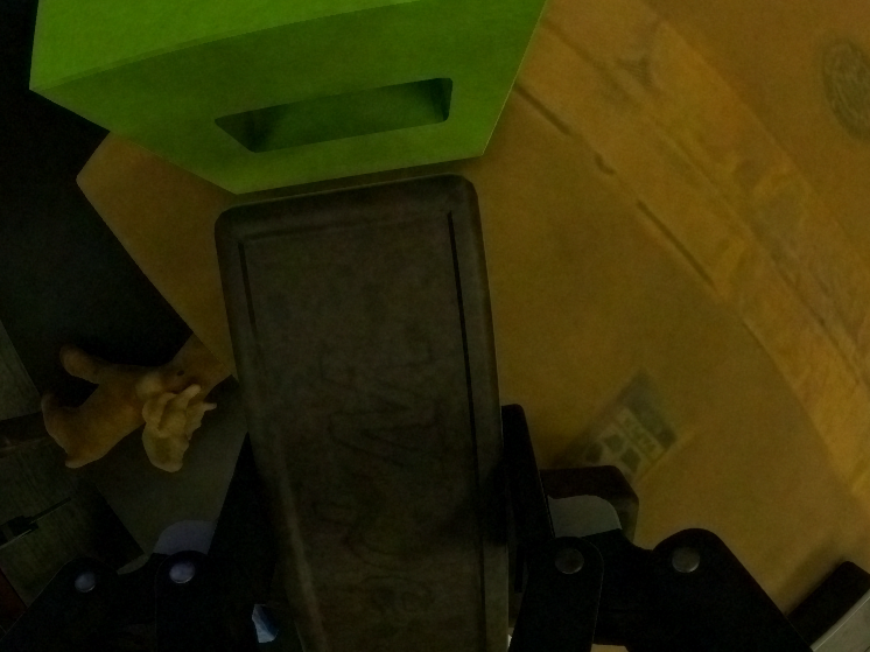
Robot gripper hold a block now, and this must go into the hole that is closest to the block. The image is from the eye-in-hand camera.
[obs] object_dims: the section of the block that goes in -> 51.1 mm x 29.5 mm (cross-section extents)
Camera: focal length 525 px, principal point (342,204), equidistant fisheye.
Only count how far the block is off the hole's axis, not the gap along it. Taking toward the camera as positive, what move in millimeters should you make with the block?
-11.2 mm

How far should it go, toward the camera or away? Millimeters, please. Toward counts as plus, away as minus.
-11.2 mm

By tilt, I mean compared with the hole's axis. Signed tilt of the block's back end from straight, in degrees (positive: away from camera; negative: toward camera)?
+9.2°
